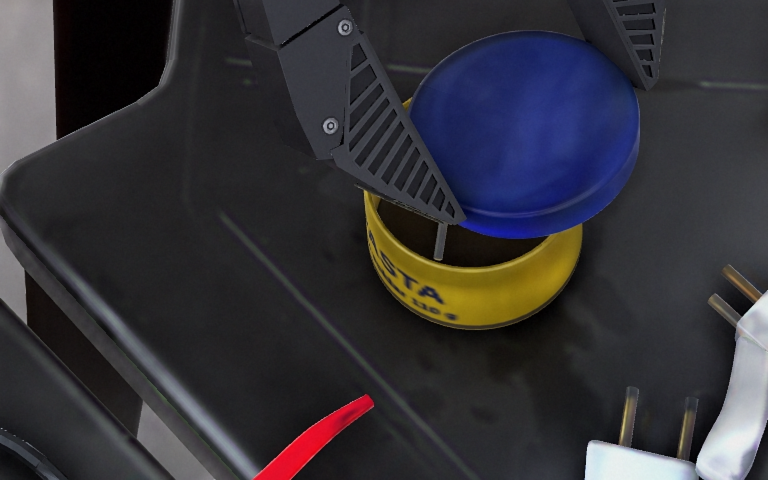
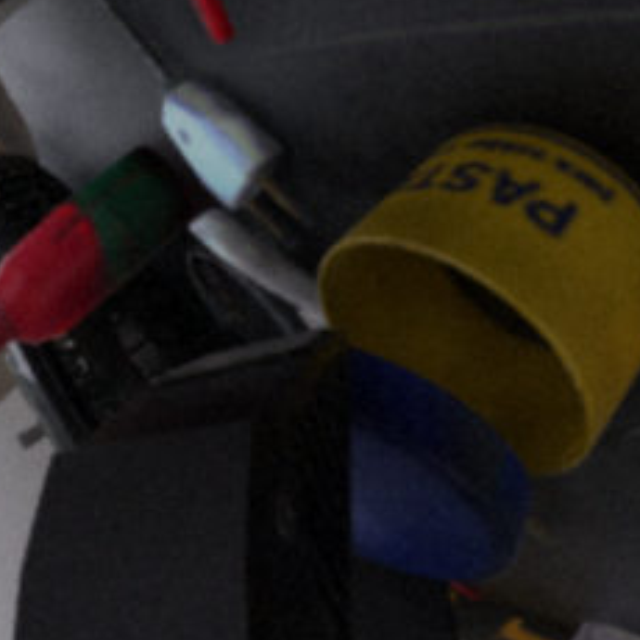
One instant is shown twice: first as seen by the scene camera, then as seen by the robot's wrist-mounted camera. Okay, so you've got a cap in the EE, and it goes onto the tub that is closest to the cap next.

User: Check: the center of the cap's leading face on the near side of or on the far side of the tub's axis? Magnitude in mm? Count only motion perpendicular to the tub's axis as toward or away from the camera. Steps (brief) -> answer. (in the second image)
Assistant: The second image: leading end at (380, 447), tub at (442, 372)
The first image: leading end at (526, 148), tub at (470, 174)
Let g be the gap along the axis, d the offset away from the second image's camera, and s the offset to the right in the second image
s ≈ -0.1 mm
In the second image it looks 20.6 mm out along the axis: 0.89 g + 0.45 d = 20.6
In the first image it looks 16.5 mm across the axis (right is positive): 1.0 d - 0.05 s = 16.5
Solving: g = 14.8 mm, d = 16.5 mm
So: Far side, 16.5 mm
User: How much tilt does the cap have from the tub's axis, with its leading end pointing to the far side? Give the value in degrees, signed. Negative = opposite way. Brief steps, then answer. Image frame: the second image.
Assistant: If it were straight, the cap would be seen about 72° from end-on
It's seen about 65° from end-on
Its tail end leans 72 - 65 = 7° to the near side, so its leading end points to the far side
So: 7
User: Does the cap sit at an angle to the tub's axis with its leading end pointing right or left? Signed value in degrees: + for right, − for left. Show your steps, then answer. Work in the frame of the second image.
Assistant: Leading end at (380, 447)
10 mm back along its center line: (357, 485)
If it were straight, that would be at (350, 483)
The difference has a component of 7.3 px right
At about 4.89 px/mm, that's 7.3 / 4.89 = 1.5 mm
Its tail end leans asin(1.5 / 10) = 9° that way, so its leading end points left
So: -9
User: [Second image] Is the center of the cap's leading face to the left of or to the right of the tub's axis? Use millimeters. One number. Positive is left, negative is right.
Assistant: 0.1
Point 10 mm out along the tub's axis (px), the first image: (470, 158)
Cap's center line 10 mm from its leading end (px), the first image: (522, 128)
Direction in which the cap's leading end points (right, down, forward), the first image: [0.16, 0.58, 0.80]
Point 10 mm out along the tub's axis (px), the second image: (413, 408)
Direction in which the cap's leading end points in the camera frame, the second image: [0.46, -0.59, 0.66]
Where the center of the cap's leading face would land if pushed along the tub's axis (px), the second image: (420, 398)
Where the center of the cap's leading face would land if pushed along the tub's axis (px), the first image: (525, 172)
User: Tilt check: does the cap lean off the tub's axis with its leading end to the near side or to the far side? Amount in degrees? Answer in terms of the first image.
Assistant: Near side, 8°
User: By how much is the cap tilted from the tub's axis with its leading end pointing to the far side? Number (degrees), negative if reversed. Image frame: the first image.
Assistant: -8
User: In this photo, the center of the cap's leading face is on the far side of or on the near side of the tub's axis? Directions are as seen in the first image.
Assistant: Far side
